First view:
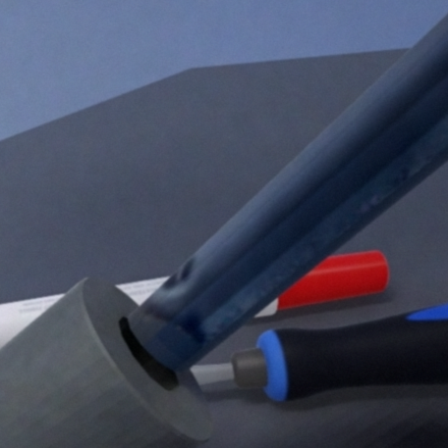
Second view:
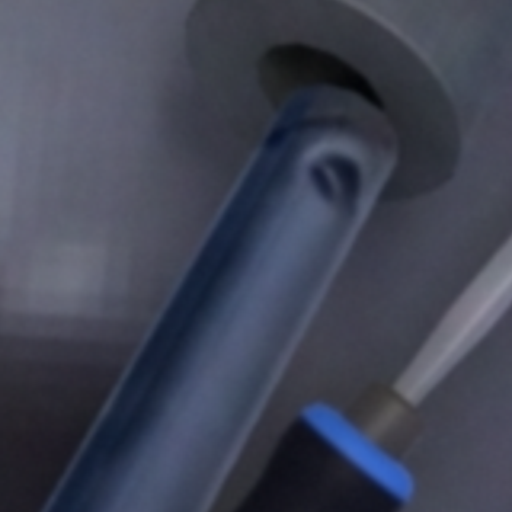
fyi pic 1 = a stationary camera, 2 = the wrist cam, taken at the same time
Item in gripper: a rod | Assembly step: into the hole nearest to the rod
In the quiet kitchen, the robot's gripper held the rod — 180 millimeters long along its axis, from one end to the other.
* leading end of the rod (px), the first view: [157, 342]
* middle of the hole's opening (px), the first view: [149, 353]
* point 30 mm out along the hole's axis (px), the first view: [321, 236]
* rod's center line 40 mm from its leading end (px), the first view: [371, 154]
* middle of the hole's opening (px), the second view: [320, 95]
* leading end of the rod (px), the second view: [338, 132]
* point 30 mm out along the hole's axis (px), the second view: [193, 296]
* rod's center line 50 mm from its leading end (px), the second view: [153, 462]
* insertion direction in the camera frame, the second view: [0.49, -0.76, 0.43]
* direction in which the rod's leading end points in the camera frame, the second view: [0.44, -0.72, 0.54]
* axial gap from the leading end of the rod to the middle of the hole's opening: 1.1 mm
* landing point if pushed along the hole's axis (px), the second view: [343, 126]
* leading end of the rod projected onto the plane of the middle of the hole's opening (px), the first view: [152, 345]

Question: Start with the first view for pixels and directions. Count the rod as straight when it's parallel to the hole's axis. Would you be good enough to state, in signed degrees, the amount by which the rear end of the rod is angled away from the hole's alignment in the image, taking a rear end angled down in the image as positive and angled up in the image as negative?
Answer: -6°

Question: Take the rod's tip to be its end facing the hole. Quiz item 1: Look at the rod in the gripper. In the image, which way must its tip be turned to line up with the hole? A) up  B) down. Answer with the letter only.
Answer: A

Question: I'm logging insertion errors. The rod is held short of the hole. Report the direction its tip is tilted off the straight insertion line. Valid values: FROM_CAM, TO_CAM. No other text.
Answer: FROM_CAM

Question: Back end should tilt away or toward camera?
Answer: away

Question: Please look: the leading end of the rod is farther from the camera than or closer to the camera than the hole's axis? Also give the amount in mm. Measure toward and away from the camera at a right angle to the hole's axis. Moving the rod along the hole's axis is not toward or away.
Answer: farther, 4.7 mm

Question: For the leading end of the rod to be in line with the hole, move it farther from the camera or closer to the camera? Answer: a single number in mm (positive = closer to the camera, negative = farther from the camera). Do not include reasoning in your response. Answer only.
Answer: 4.7
